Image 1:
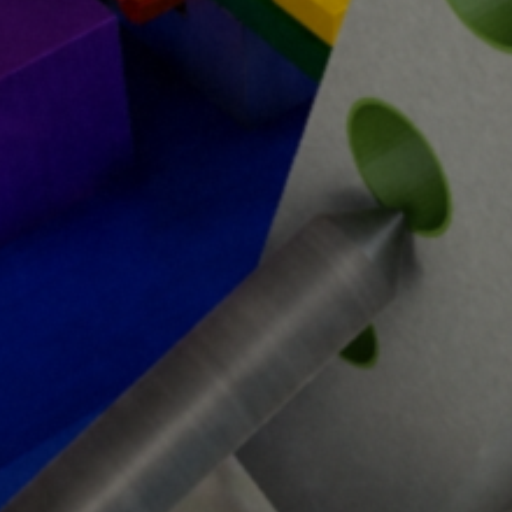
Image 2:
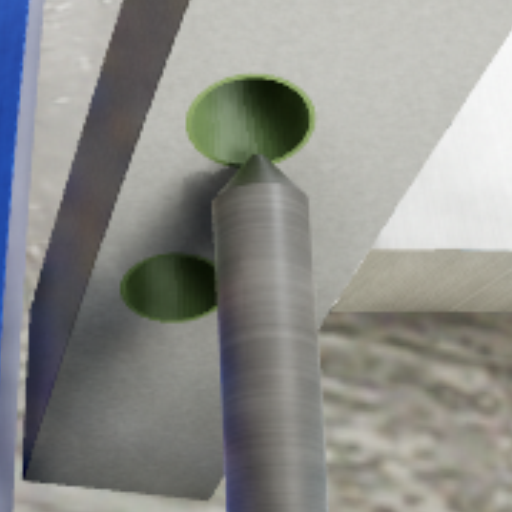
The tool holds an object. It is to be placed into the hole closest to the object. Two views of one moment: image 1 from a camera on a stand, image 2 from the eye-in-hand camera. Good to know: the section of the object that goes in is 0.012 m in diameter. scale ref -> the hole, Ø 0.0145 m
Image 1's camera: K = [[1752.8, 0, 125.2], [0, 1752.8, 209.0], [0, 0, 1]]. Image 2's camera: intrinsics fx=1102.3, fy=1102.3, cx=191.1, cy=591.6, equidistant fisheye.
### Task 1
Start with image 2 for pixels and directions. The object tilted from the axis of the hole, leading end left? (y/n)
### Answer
No
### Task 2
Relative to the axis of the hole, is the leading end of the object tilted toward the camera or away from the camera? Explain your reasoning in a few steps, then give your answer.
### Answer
If it were straight, the object would be seen about 44° from end-on
It's seen about 64° from end-on
Its tail end leans 64 - 44 = 20° away from the camera, so its leading end points toward the camera
Answer: Toward
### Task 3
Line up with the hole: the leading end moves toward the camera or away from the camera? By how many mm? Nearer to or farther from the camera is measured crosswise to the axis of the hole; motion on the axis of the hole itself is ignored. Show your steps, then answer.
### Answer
Image 2: leading end at (257, 157), hole at (251, 122)
Image 1: leading end at (400, 213), hole at (398, 168)
Let g be the gap along the axis, d the offset away from image 2's camera, and s the offset to the right in image 2
s ≈ 0.3 mm
In image 2 it looks 4.5 mm out along the axis: 0.67 g + 0.74 d = 4.5
In image 1 it looks 4.1 mm across the axis (down is positive): 0.66 d + 0.75 s = 4.1
Solving: g = 0.2 mm, d = 5.9 mm
Answer: Toward, 5.9 mm
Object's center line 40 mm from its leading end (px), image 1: (115, 481)
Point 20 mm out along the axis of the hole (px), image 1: (241, 264)
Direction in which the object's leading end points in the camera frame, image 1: [0.73, -0.68, 0.06]
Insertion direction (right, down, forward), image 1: [0.81, -0.47, 0.34]
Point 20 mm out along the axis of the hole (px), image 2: (263, 240)
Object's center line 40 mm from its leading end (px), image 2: (275, 466)
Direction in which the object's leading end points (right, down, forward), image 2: [-0.04, -1.00, 0.06]
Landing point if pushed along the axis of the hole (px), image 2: (257, 155)
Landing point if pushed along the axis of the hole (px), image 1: (403, 211)
